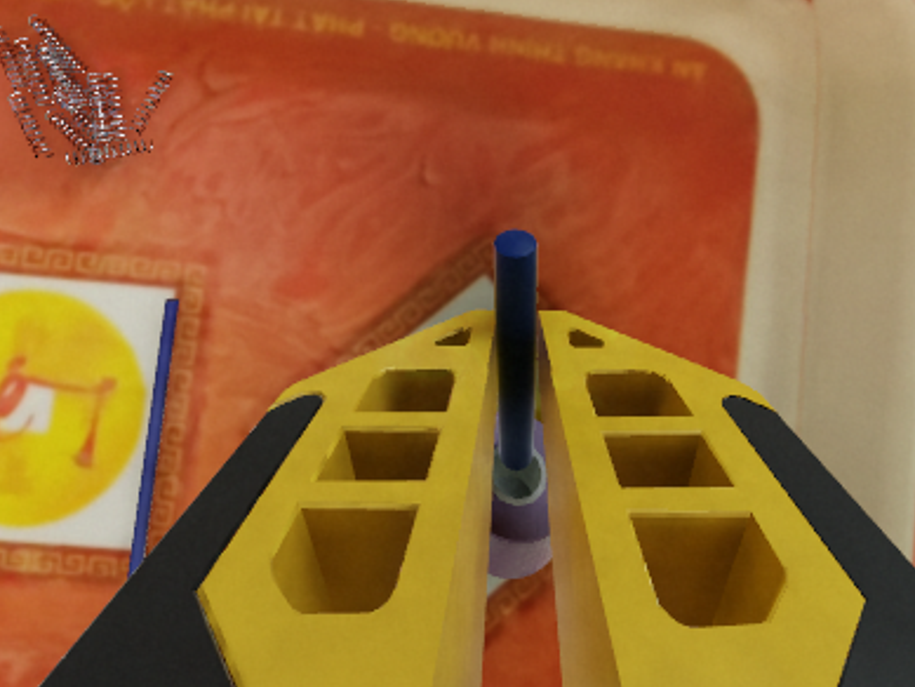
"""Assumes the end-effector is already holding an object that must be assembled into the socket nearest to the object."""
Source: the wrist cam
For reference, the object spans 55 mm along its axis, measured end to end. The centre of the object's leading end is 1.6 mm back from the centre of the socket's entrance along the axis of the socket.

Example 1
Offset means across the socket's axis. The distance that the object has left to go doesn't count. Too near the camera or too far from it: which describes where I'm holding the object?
Too far from it.
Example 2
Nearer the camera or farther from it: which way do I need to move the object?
Nearer the camera.
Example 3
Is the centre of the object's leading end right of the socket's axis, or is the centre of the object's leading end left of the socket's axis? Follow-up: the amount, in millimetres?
0.8 mm left
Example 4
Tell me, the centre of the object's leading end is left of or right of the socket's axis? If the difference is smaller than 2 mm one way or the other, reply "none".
none
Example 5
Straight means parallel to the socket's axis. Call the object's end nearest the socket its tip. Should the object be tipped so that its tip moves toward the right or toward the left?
Its tip should move toward the left.
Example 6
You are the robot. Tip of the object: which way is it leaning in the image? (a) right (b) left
a
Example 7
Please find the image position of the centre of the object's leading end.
[516, 454]
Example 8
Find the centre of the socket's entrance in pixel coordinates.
[516, 471]
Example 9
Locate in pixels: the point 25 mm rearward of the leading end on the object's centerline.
[516, 372]
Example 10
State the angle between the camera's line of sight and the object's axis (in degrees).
30
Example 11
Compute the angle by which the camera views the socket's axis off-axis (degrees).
29
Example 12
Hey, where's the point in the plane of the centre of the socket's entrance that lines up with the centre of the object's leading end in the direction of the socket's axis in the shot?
[515, 458]
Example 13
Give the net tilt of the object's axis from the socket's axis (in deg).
8
